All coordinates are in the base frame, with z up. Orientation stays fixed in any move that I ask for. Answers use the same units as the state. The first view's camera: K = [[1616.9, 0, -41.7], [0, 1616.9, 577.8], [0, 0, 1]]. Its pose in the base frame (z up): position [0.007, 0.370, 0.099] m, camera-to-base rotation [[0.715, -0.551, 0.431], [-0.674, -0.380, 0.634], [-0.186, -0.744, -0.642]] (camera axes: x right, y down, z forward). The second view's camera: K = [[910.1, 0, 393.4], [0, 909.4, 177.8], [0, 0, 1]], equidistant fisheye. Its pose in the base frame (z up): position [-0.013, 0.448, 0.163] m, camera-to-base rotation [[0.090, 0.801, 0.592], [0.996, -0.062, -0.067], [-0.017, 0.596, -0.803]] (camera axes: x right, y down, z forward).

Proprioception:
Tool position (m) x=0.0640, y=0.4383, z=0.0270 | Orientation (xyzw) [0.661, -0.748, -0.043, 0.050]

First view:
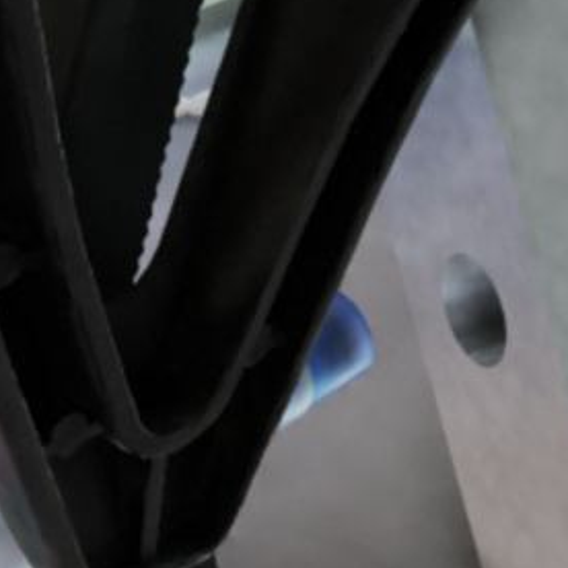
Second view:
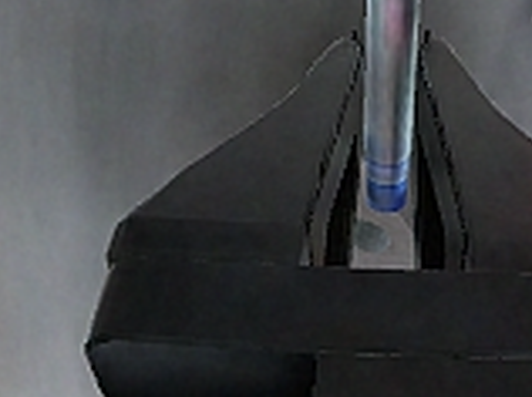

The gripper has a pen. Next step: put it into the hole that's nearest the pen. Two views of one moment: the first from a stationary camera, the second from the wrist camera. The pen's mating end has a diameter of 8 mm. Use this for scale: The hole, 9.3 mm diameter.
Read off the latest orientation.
[0.661, -0.748, -0.043, 0.050]
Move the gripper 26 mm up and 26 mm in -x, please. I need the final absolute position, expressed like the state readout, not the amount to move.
x=0.0380, y=0.4383, z=0.0530
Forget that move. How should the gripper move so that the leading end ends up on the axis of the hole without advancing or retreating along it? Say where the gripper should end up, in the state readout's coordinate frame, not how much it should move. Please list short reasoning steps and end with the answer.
Now at x=0.0640, y=0.4383, z=0.0270
Move by x=0.0001, y=0.0002, z=-0.0027
x: 0.0640 + 0.0001 = 0.0641
y: 0.4383 + 0.0002 = 0.4385
z: 0.0270 - 0.0027 = 0.0243
Answer: x=0.0641, y=0.4385, z=0.0243
